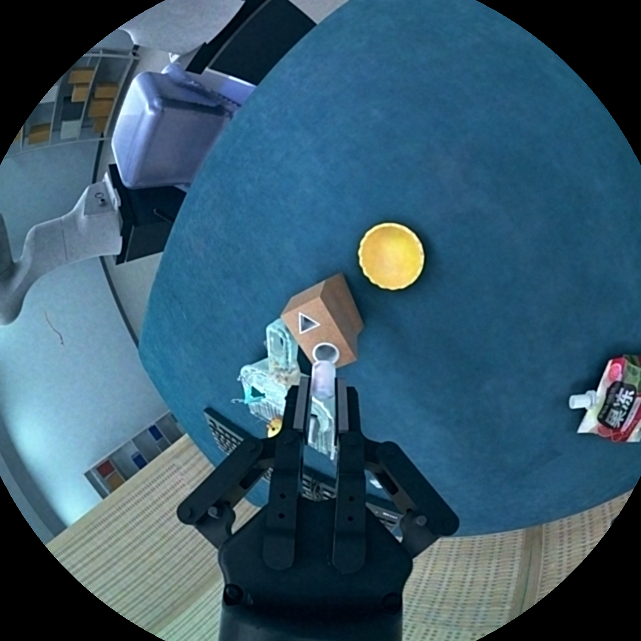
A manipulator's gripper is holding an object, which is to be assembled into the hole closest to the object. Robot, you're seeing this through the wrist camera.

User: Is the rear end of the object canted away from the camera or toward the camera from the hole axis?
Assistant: Away

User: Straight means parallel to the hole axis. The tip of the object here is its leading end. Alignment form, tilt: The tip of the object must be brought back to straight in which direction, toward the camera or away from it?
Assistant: The tip must be brought back 21.9° away from the camera.
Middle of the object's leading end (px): [324, 365]
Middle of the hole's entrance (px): [325, 354]
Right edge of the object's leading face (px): [335, 366]
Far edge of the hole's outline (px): [324, 363]
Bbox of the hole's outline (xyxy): [314, 344, 336, 363]
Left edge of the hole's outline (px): [314, 352]
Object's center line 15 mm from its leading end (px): [323, 386]
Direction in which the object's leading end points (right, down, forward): [0.04, -0.75, 0.66]
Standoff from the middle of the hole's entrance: 13.5 mm
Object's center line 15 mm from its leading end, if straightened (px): [321, 380]
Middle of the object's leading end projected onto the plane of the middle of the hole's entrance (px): [326, 354]
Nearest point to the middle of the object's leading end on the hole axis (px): [323, 365]
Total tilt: 22.8 degrees
